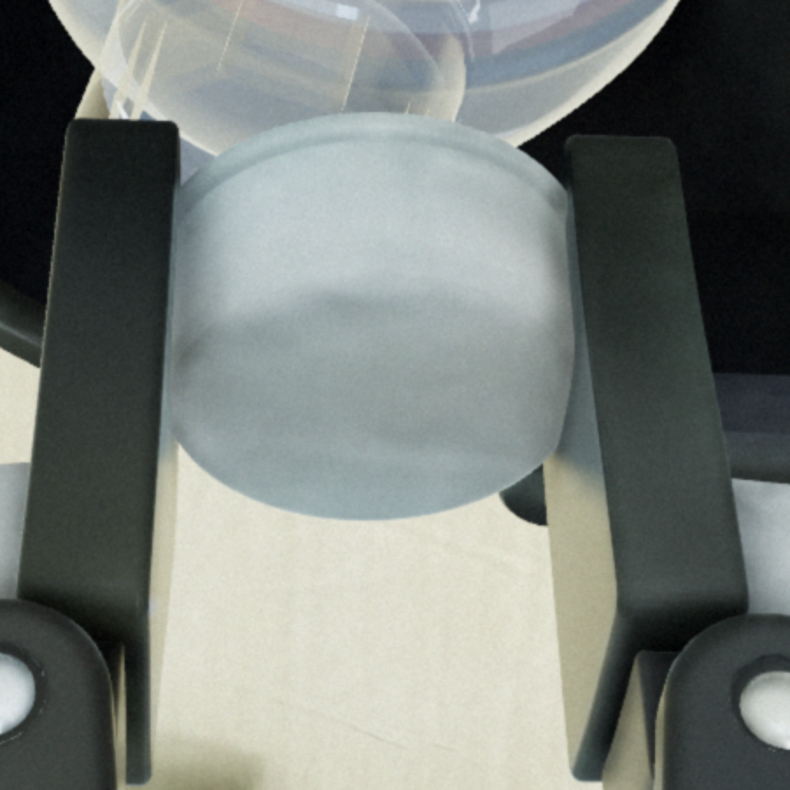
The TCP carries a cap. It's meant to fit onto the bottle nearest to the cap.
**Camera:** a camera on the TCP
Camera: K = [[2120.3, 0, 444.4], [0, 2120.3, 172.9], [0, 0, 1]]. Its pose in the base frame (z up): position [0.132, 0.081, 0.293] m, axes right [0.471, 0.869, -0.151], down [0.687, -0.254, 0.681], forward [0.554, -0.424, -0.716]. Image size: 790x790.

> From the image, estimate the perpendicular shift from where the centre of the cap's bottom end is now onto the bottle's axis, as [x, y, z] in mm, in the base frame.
[-6.4, -6.7, 0.0]
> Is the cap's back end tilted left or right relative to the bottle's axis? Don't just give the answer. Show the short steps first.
Leading end at (369, 262)
10 mm back along its center line: (373, 381)
If it were straight, that would be at (342, 374)
The difference has a component of 31.8 px right
At about 15.63 px/mm, that's 31.8 / 15.63 = 2.0 mm
Its back end leans asin(2.0 / 10) = 12° that way, so its leading end points left
So: Right
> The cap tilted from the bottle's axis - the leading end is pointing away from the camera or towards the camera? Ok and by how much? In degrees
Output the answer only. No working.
1° towards
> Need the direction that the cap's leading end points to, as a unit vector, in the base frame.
[-0.15, -0.14, -0.98]
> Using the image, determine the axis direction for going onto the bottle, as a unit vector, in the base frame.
[0.00, 0.00, -1.00]
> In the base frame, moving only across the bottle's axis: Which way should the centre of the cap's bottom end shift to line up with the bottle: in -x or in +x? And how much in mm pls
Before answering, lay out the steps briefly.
Move right ≈ -9.3 mm, along [0.67, 0.74, 0.00]
Move away from the camera ≈ -0.2 mm, along [0.74, -0.67, 0.00]
x: -9.3 × 0.67 + -0.2 × 0.74 = -6.4 mm
So: 6.4 mm -x
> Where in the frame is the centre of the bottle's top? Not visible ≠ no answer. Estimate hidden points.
(248, 187)
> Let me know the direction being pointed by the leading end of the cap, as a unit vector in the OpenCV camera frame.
[-0.04, -0.73, 0.68]
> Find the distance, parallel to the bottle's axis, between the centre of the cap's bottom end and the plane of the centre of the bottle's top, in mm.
3.5 mm
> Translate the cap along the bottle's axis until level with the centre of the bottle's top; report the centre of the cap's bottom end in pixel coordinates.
(379, 225)
